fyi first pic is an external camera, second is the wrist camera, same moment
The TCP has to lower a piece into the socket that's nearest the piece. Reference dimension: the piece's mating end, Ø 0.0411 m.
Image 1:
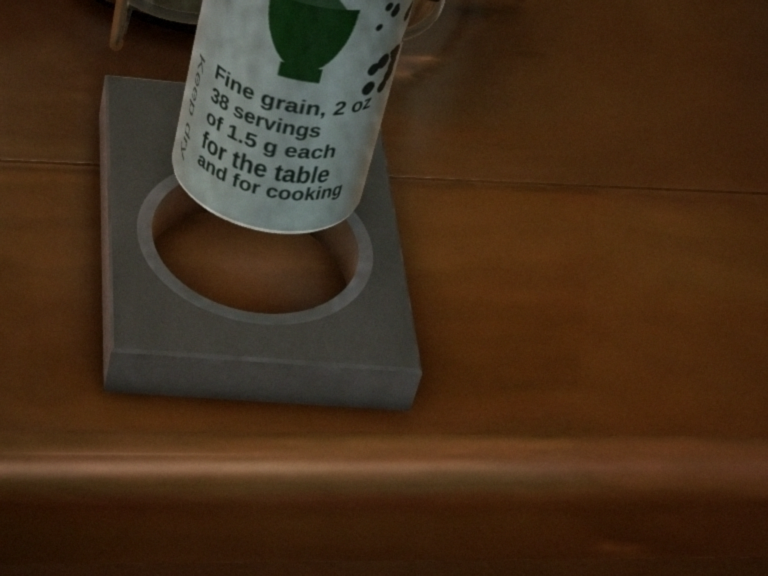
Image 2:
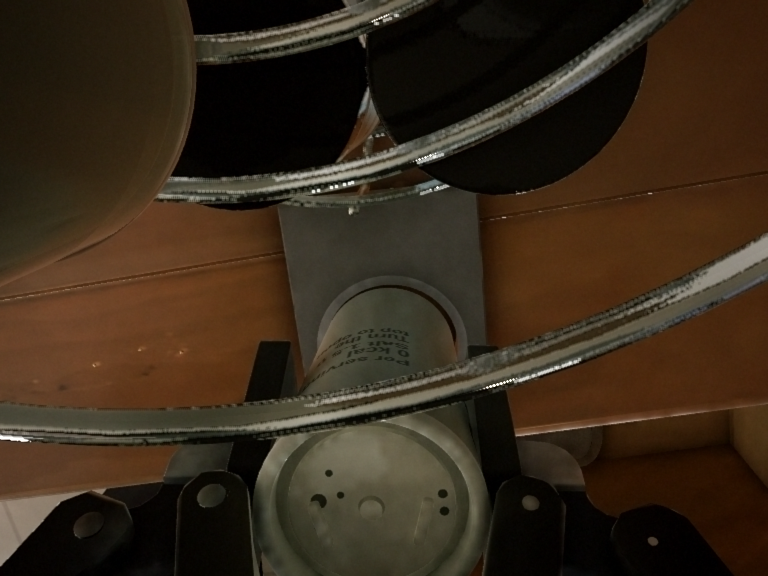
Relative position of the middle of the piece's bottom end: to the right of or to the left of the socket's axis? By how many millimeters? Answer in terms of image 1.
0.9 mm left
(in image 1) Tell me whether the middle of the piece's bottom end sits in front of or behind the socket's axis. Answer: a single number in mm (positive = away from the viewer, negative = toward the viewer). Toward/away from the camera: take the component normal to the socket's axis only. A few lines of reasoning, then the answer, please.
Image 1: leading end at [266, 177], socket at [256, 239]
Image 2: leading end at [389, 349], socket at [391, 347]
Let g be the gap along the axis, d the offset away from image 1's camera, and s the offset to the right in image 1
s ≈ -0.9 mm
In image 1 it looks 13.4 mm out along the axis: 0.74 g + 0.67 d = 13.4
In image 2 it looks 0.8 mm out along the axis: 0.39 g - 0.92 d + 0.01 s = 0.8
Solving: g = 13.7 mm, d = 4.9 mm
Final answer: +4.9
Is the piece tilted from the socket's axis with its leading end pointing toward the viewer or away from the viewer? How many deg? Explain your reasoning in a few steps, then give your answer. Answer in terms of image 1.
If it were straight, the piece would be seen about 50° from end-on
It's seen about 55° from end-on
Its tail end leans 55 - 50 = 5° away from the viewer, so its leading end points toward the viewer
Final answer: 5 degrees toward
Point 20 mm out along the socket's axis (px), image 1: [272, 169]
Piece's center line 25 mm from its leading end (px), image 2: [386, 376]
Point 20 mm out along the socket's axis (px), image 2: [389, 372]
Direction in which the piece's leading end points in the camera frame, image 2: [0.04, -0.21, 0.98]
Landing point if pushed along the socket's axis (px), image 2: [391, 333]
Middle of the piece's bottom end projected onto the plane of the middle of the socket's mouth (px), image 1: [255, 223]
